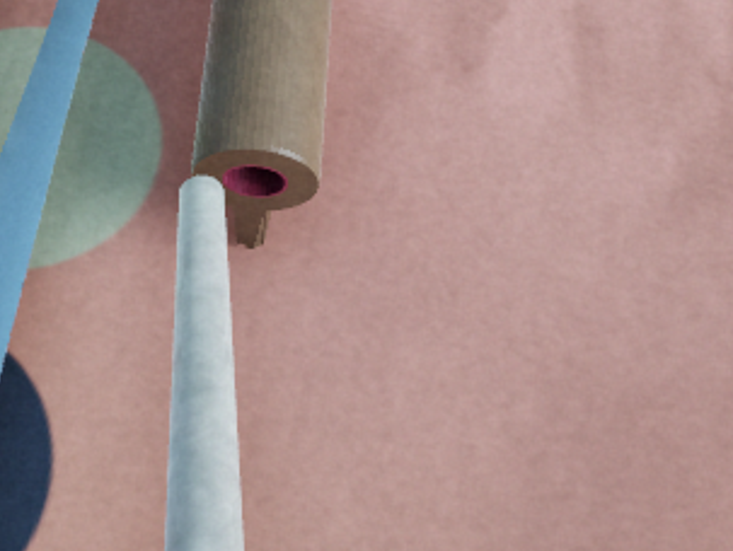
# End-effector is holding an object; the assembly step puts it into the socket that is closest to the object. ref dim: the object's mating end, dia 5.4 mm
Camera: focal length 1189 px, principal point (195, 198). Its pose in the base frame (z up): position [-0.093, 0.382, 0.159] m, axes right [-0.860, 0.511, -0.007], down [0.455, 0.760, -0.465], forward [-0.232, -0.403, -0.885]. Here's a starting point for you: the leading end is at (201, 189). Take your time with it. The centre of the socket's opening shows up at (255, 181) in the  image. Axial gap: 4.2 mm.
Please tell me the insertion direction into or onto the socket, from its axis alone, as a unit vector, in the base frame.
[-0.60, -0.80, 0.00]
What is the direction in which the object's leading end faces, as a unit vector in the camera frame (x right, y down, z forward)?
[0.00, -0.55, 0.83]
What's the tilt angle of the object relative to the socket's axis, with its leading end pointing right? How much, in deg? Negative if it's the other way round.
-5
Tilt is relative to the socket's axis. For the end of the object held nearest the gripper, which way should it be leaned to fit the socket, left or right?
left
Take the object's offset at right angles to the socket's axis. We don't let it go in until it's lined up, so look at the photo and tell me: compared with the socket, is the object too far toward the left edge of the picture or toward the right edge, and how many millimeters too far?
Toward the left edge, 6 mm
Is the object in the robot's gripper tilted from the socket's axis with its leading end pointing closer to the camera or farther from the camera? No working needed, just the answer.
Farther
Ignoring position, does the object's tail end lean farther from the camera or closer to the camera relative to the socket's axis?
Closer
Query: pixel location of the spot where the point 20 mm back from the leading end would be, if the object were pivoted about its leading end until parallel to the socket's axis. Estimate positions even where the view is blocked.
(180, 371)
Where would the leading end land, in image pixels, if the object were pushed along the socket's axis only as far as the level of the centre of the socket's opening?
(205, 154)
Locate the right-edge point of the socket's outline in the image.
(285, 184)
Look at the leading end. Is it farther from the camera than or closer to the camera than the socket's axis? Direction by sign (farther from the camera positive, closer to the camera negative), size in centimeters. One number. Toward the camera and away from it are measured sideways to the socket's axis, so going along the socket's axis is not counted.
-0.5
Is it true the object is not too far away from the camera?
Yes
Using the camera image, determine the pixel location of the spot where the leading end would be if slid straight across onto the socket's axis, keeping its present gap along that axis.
(251, 216)
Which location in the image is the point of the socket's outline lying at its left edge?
(224, 178)
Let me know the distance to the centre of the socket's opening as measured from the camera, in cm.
13.0 cm
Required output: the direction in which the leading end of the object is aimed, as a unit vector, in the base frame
[-0.45, -0.76, -0.48]
